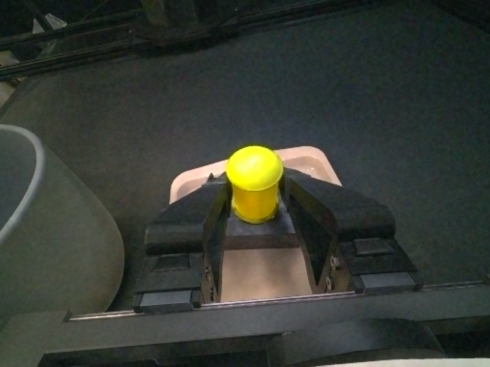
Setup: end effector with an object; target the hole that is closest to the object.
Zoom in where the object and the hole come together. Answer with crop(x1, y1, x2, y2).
crop(200, 130, 330, 260)
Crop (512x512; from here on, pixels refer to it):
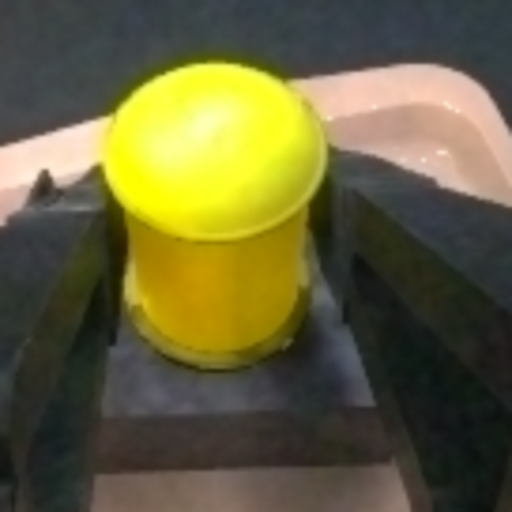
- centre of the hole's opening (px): x=219, y=288
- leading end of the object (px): x=217, y=284
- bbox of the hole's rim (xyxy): [128, 212, 312, 372]
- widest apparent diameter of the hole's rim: 184 px
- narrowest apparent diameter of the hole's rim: 158 px
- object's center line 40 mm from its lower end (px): x=214, y=150
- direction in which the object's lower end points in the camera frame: [0.05, 0.57, 0.82]
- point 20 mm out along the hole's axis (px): x=209, y=228
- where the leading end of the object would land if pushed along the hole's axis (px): x=220, y=297

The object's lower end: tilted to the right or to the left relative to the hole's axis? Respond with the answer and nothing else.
left

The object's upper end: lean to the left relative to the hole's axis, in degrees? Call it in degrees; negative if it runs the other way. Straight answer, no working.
-4.3

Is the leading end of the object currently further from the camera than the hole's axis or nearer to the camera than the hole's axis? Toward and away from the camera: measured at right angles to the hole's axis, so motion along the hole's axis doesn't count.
nearer

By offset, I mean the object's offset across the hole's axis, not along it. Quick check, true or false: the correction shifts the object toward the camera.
False

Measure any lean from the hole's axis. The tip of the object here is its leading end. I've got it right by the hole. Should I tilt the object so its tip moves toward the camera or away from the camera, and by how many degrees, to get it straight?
Tip toward the camera, 1.9°

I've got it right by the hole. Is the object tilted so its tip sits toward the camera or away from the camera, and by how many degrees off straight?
Tip away from the camera, 1.9°
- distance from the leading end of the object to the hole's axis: 2 mm
